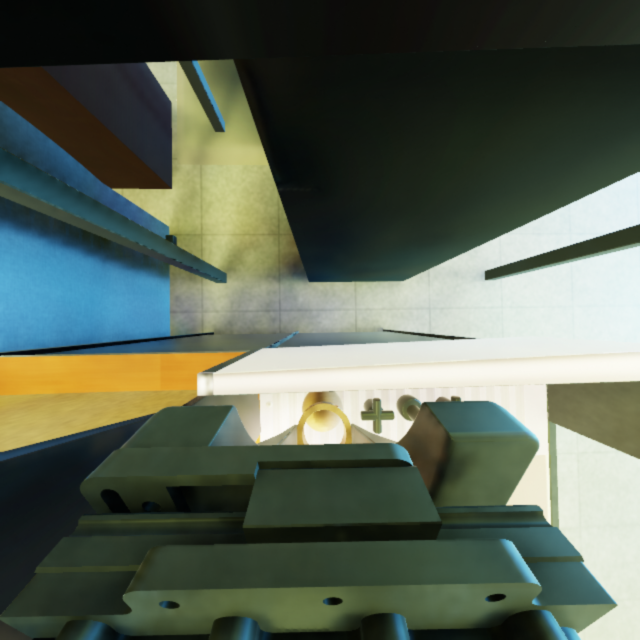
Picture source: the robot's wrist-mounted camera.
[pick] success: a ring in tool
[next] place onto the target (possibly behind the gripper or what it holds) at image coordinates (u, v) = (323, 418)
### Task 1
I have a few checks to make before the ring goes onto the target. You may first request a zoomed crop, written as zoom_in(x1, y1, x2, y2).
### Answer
zoom_in(270, 390, 370, 490)
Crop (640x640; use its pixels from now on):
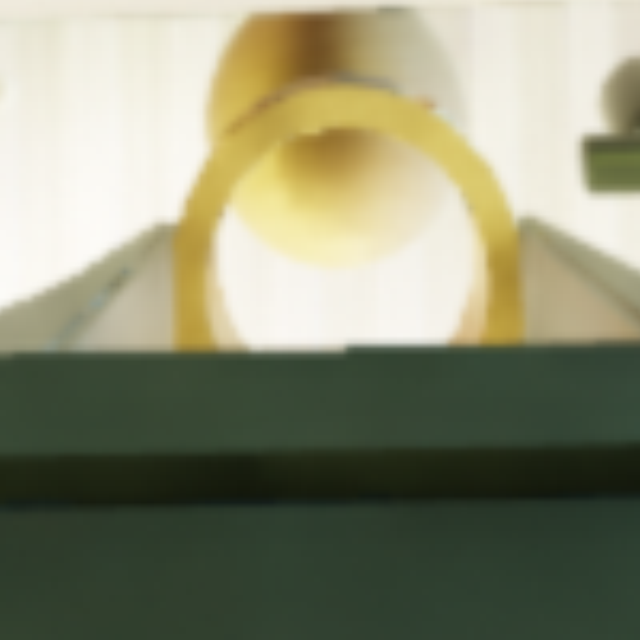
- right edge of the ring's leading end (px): [507, 232]

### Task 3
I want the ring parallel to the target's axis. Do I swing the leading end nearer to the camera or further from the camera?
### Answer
nearer
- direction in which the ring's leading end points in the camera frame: [0.01, 0.32, 0.95]
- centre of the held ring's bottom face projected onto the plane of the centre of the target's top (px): [339, 186]
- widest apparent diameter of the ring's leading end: 370 px
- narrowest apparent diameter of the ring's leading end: 325 px
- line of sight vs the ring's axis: 12°
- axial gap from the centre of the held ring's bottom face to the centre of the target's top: 15.7 mm
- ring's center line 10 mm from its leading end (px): [346, 269]
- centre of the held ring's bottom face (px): [345, 250]

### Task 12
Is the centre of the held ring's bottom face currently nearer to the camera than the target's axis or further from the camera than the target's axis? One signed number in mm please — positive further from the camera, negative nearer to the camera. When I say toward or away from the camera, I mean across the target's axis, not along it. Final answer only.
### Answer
0.3
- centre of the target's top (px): [342, 183]
